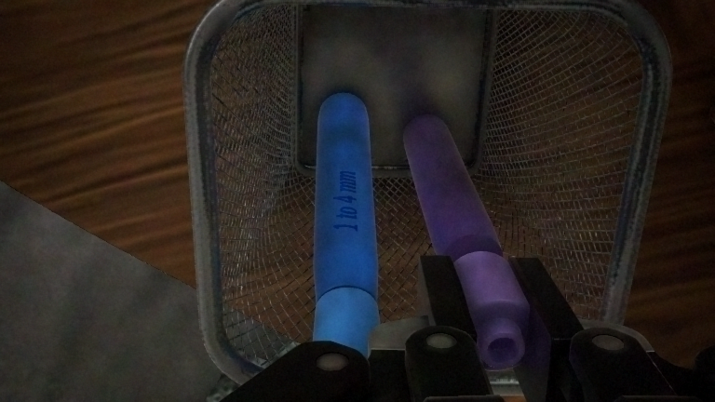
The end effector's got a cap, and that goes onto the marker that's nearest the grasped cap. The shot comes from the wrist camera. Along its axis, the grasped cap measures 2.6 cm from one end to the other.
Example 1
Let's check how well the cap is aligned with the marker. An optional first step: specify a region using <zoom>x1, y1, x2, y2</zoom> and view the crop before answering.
<zoom>330, 162, 570, 402</zoom>
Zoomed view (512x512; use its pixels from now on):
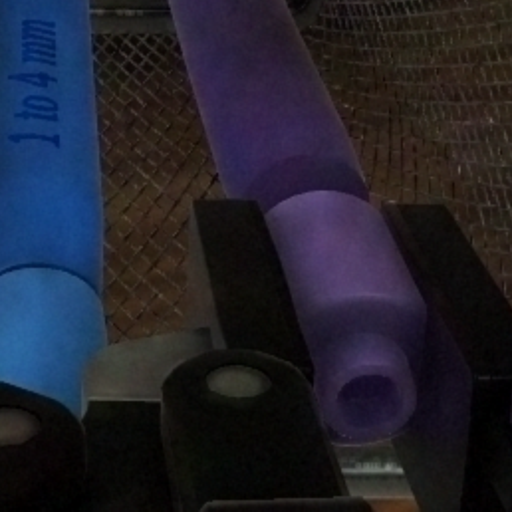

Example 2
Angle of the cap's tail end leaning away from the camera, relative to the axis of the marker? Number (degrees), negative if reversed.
+1

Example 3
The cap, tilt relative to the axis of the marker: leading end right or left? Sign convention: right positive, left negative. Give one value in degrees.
0

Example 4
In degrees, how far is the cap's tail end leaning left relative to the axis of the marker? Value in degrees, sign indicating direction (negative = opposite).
0

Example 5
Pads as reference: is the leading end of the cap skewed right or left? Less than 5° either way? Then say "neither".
neither

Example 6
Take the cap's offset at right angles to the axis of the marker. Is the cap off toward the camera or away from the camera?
toward the camera

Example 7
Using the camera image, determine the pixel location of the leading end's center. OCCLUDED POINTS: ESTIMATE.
(318, 251)

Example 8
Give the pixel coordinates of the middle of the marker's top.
(305, 212)

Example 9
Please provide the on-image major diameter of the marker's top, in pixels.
134 px

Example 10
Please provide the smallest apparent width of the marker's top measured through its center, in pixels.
113 px

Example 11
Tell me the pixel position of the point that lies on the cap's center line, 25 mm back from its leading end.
(364, 397)

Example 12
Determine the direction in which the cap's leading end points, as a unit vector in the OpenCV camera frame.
[-0.02, -0.44, 0.90]

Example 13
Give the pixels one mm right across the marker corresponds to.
8.6

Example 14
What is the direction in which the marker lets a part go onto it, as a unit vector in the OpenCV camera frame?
[-0.03, -0.43, 0.90]

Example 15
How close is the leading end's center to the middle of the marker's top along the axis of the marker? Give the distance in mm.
18.1 mm

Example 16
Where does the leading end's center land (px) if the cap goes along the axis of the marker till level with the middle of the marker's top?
(291, 170)

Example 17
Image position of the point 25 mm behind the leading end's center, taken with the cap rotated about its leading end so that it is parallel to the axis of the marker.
(366, 394)
